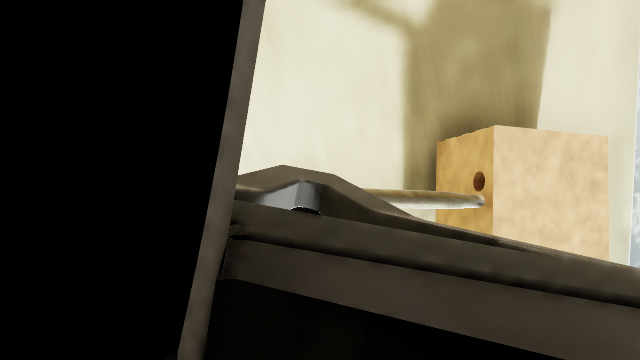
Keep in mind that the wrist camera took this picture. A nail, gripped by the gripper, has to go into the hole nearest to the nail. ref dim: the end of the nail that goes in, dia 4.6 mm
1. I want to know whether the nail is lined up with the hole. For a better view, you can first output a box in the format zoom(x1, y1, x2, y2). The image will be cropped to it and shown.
zoom(380, 100, 550, 270)
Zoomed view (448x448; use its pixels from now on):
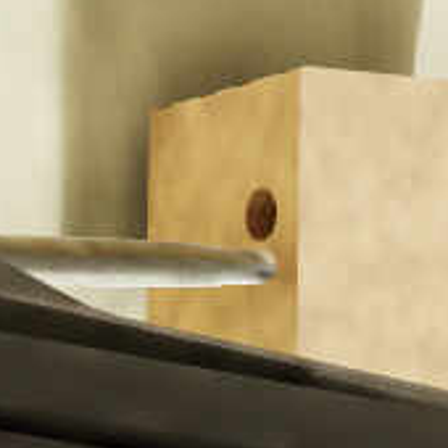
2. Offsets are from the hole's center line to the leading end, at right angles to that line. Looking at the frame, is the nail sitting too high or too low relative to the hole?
Too low
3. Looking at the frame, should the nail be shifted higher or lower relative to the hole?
Higher
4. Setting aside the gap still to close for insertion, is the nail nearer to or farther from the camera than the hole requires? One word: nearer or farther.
nearer
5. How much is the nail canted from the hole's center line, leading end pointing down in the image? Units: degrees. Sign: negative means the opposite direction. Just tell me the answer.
-0.8
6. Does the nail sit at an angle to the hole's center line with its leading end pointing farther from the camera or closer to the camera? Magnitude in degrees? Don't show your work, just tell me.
farther, 10.4 degrees
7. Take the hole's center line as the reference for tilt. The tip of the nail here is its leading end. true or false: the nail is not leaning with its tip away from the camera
false
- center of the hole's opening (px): (260, 214)
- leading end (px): (265, 267)
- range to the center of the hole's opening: 14.2 cm
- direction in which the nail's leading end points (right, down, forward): [0.90, 0.04, 0.42]
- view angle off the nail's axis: 46.4 degrees
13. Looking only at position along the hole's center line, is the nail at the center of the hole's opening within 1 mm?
yes
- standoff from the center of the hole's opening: 0.7 mm
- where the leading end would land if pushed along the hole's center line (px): (271, 267)
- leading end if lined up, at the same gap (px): (254, 214)
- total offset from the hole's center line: 6.0 mm
